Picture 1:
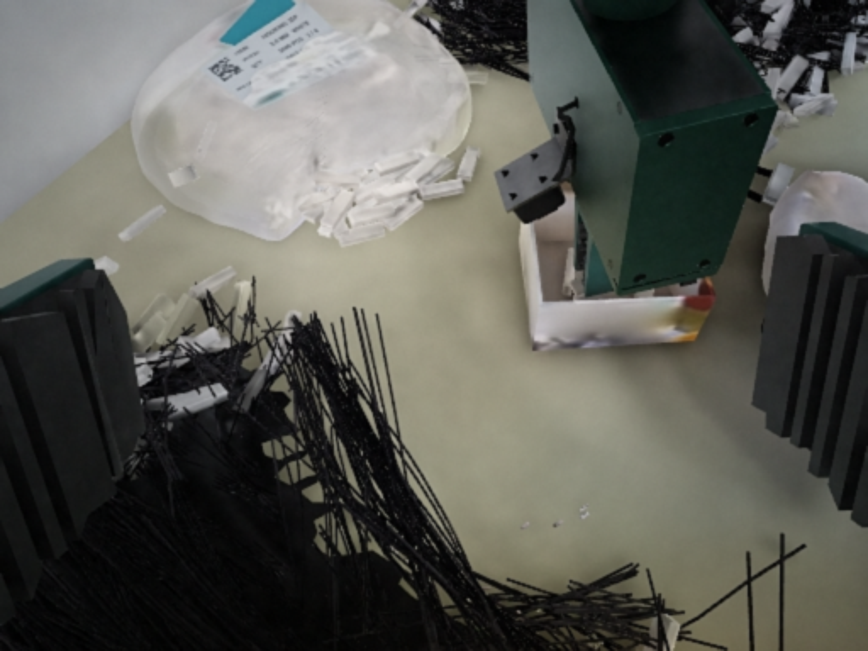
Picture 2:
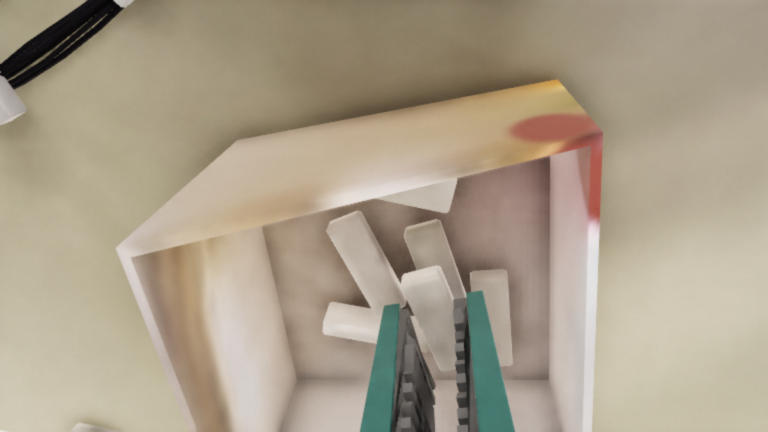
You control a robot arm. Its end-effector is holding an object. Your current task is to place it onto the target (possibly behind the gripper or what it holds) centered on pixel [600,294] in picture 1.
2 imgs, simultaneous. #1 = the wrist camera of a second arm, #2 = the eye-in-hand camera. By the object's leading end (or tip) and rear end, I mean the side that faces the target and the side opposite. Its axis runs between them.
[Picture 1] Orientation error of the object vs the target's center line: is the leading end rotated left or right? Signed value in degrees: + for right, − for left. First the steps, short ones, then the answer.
Leading end at x=597, y=283
10 mm back along its center line: x=599, y=273
If it were straight, that would be at x=600, y=273
The difference has a component of 1.3 px left
At about 1.72 px/mm, that's 1.3 / 1.72 = 0.8 mm
Its rear end leans asin(0.8 / 10) = 5° that way, so its leading end points right
So: 5
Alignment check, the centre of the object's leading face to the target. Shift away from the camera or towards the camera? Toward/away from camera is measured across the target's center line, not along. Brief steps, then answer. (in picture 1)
Picture 1: leading end at x=597, y=283, target at x=600, y=294
Picture 2: leading end at x=440, y=313, target at x=438, y=279
Let g be the gap along the axis, d the offset away from picture 1's camera, and s the offset to the right in picture 1
s ≈ -3.3 mm
In picture 1 it looks 5.7 mm out along the axis: 0.63 g + 0.78 d = 5.7
In picture 2 it looks 0.7 mm across the axis (right is positive): -0.96 d + 0.27 s = 0.7
Solving: g = 11.1 mm, d = -1.7 mm
So: away
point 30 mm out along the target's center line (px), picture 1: x=609, y=263
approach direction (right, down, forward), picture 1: [0.05, 0.57, 0.82]
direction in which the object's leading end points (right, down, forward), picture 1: [0.13, 0.55, 0.82]
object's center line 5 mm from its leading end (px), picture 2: x=440, y=326
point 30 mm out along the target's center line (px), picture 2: x=436, y=349
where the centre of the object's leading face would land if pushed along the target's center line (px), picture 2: x=440, y=289
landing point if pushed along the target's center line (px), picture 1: x=594, y=295
